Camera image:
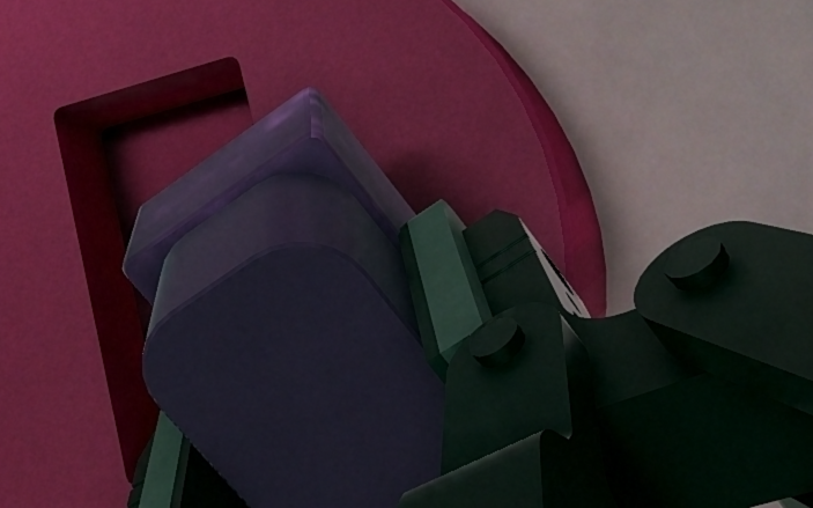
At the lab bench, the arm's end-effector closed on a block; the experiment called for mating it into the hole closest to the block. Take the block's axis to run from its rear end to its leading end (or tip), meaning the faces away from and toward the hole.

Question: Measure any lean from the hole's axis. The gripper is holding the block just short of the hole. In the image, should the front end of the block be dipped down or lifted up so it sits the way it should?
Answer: down
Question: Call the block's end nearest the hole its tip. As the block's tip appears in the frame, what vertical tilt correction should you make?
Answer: Tip tilted down
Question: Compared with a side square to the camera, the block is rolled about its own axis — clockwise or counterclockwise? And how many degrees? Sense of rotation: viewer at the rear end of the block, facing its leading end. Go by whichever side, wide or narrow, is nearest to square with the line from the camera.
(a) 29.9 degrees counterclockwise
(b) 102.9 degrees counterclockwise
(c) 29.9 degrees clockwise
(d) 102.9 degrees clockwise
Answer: a
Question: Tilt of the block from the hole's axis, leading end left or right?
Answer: left
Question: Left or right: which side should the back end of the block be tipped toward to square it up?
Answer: Left
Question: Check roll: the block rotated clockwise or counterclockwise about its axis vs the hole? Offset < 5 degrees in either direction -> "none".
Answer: counterclockwise
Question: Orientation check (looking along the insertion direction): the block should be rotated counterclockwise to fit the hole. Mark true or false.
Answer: False
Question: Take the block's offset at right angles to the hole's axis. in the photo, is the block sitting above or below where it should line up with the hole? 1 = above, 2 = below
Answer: 2
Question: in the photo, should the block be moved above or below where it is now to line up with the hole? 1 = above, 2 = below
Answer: 1
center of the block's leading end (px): (354, 310)
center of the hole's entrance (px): (183, 267)
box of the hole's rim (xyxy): [51, 54, 330, 487]
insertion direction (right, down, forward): [0.26, 0.15, 0.95]
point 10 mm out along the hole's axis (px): (165, 265)
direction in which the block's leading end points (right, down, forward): [0.05, -0.34, 0.94]
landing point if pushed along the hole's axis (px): (372, 310)
